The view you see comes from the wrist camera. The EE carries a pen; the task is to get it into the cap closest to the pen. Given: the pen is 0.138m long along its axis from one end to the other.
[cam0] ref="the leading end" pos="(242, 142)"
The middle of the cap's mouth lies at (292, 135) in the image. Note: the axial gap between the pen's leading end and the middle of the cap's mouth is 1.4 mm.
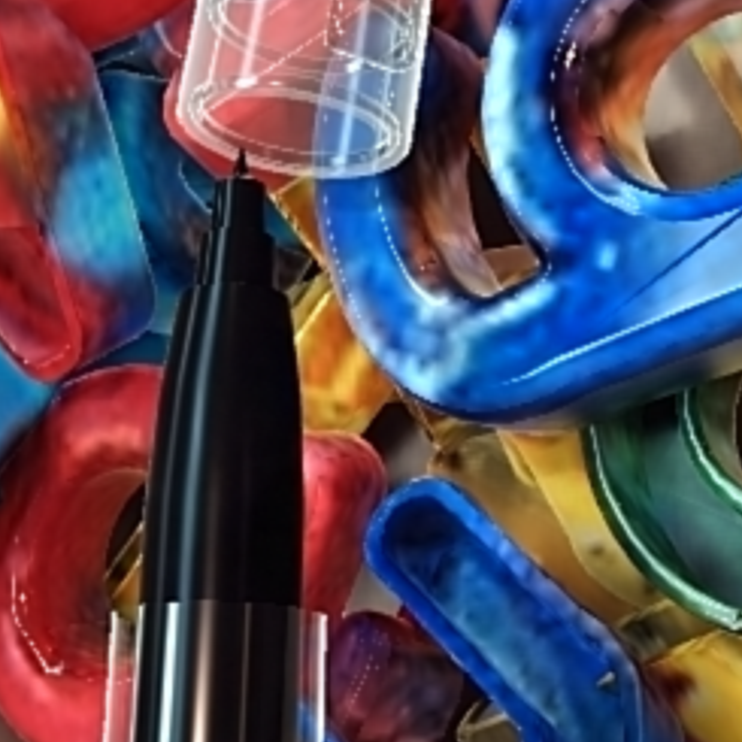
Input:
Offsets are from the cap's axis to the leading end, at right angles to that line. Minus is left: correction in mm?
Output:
2.1 mm
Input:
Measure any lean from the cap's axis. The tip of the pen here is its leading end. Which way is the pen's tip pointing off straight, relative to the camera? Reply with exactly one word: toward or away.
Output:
away
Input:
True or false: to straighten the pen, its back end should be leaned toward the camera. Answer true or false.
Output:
false
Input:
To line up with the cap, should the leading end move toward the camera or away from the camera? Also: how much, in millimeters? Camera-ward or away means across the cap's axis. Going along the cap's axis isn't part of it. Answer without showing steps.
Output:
Away, 1.5 mm
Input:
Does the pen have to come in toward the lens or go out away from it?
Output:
out
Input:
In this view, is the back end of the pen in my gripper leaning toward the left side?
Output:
No
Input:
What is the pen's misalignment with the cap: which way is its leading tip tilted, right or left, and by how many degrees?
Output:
Left, 7 degrees
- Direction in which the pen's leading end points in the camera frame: [0.00, -0.93, 0.37]
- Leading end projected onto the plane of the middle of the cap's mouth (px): (247, 113)
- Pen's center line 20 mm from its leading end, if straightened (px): (156, 620)
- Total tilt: 7 degrees
